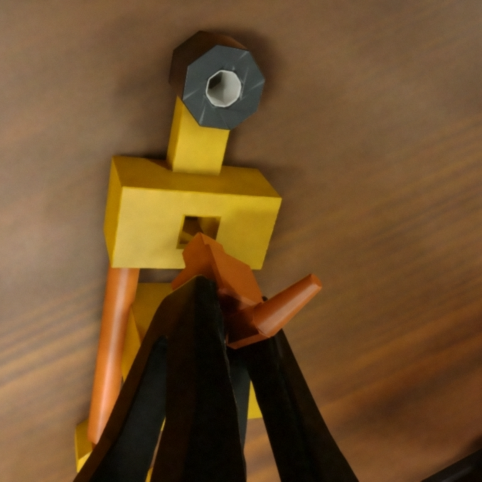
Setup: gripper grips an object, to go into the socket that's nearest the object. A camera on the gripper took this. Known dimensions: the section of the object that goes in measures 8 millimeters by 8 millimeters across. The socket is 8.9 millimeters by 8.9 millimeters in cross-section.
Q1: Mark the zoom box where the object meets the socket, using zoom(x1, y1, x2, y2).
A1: zoom(150, 220, 280, 350)
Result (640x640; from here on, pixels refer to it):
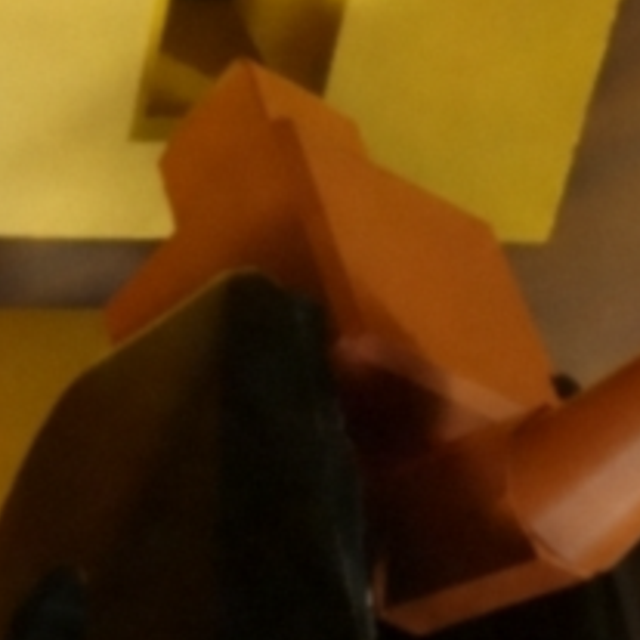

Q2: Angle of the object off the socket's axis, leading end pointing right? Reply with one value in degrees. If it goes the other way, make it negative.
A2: 5

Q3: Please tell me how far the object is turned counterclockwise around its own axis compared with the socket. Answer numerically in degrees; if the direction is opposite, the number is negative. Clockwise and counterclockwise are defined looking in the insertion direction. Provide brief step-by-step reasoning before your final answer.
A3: Across its leading end, its midline runs from (208, 153) to (285, 67)
Matched to the socket, that would run from (233, 160) to (259, 60)
So it's rolled about 26° clockwise
So: -26

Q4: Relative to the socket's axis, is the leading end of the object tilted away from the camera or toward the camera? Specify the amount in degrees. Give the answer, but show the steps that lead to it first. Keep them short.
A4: If it were straight, the object would be seen about 36° from end-on
It's seen about 39° from end-on
Its tail end leans 39 - 36 = 3° away from the camera, so its leading end points toward the camera
So: Toward, 3°

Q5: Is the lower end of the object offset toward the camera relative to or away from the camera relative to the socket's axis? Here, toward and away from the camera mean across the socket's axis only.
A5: Away

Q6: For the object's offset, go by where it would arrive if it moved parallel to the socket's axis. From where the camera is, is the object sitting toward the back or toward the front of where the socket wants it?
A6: back

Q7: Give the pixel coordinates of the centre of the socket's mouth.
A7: (239, 61)

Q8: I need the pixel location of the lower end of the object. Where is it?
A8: (246, 111)

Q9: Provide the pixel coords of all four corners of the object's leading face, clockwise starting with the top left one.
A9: (237, 41), (332, 93), (255, 177), (159, 129)

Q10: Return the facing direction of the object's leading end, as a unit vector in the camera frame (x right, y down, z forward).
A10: [-0.26, -0.60, 0.76]

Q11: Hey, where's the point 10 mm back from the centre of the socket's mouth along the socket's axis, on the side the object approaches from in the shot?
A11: (287, 159)

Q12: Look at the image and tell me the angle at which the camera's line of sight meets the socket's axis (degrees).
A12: 35°

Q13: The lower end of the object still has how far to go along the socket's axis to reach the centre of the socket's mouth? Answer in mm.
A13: 2.4 mm

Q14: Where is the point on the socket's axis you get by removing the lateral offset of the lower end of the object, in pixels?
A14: (250, 84)

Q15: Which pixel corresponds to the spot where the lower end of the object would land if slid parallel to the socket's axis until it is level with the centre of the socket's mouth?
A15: (235, 88)
